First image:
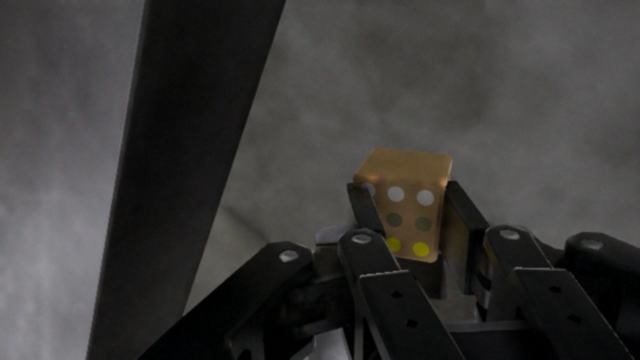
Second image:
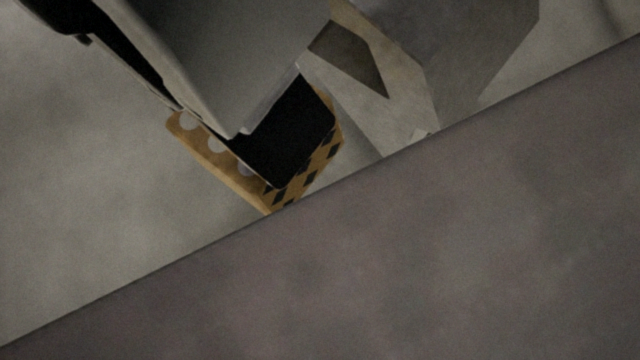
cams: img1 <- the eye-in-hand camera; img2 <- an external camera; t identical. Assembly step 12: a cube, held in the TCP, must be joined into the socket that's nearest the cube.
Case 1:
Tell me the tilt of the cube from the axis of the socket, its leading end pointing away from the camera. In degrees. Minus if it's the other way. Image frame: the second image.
1
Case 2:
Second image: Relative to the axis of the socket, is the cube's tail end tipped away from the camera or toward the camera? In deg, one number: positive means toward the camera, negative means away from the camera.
1
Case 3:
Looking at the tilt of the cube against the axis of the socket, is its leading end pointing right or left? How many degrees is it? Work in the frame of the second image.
Right, 1°
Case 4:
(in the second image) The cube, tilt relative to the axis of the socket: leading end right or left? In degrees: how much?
Right, 1°
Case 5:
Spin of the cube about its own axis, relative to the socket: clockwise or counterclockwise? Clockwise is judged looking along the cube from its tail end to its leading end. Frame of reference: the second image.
Clockwise
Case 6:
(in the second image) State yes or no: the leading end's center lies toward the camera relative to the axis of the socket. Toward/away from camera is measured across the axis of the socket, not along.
Yes
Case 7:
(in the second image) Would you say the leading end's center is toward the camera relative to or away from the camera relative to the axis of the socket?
Toward
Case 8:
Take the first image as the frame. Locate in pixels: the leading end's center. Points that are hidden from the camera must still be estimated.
(400, 237)
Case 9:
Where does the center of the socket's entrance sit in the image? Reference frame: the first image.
(403, 271)
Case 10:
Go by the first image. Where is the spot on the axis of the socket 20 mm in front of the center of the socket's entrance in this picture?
(406, 224)
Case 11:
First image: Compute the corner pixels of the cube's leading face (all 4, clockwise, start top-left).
(371, 214), (445, 225), (435, 265), (350, 250)
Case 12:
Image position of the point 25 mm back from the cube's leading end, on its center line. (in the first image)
(404, 174)
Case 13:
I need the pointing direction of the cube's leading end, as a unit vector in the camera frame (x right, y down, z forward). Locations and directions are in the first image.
[0.01, 0.92, 0.40]
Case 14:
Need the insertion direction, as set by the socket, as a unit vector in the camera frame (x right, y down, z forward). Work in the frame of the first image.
[0.01, 0.93, 0.38]
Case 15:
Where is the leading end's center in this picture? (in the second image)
(297, 89)
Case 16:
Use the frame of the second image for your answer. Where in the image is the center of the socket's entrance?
(332, 44)
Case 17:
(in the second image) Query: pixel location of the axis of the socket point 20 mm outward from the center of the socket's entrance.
(284, 103)
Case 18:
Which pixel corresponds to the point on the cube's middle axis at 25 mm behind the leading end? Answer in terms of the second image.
(233, 165)
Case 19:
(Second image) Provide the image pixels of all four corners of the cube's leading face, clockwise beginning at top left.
(240, 32), (334, 97), (348, 141), (266, 83)
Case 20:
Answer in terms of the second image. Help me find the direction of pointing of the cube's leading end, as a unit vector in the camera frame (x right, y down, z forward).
[0.63, -0.76, 0.14]
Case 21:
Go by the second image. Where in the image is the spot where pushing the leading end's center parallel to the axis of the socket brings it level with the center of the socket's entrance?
(335, 43)
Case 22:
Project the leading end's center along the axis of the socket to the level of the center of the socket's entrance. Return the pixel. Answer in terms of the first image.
(398, 274)
